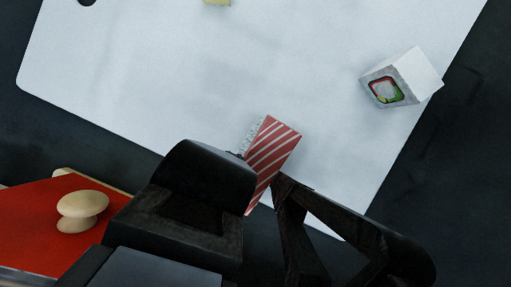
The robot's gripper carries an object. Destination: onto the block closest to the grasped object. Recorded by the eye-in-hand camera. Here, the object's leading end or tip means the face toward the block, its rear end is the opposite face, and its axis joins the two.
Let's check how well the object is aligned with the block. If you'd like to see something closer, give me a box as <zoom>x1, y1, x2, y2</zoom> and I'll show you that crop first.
<zoom>160, 50, 360, 250</zoom>
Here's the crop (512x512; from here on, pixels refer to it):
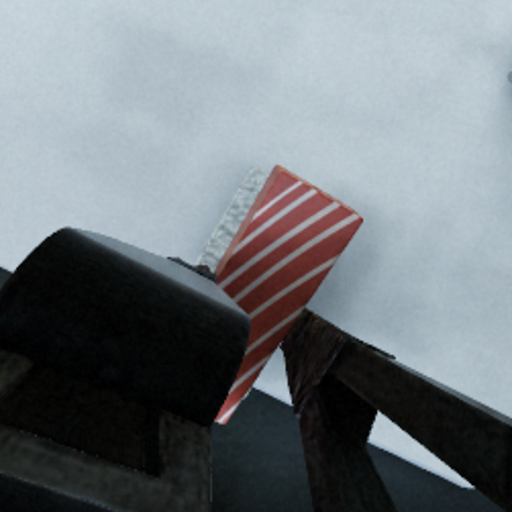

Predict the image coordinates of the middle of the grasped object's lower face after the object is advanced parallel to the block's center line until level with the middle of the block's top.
(247,286)

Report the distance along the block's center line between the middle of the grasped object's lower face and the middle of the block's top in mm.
Unclear from nearly end-on: probably 2 to 16 mm. A side view would help.

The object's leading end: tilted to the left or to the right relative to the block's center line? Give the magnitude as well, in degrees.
2 degrees left

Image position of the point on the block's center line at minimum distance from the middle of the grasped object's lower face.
(247,294)

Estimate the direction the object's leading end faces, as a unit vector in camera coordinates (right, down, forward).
[-0.04, -0.34, 0.94]

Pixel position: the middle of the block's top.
(247,286)

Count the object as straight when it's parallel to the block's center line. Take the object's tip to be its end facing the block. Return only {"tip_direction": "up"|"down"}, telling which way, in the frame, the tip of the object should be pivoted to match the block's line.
{"tip_direction": "down"}

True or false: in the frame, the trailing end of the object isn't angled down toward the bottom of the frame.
False

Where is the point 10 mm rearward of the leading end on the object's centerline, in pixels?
(249,312)

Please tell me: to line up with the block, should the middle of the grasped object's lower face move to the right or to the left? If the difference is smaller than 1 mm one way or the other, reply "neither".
neither

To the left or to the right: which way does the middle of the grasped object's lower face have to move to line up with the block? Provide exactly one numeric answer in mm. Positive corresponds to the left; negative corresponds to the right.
-0.1

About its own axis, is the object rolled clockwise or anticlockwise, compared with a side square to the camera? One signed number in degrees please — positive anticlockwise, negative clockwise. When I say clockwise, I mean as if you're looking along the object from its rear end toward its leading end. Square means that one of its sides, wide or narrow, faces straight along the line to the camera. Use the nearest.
-34

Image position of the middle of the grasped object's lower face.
(247,294)

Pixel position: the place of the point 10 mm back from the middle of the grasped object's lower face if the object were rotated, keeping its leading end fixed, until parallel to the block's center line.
(247,303)

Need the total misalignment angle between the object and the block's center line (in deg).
15
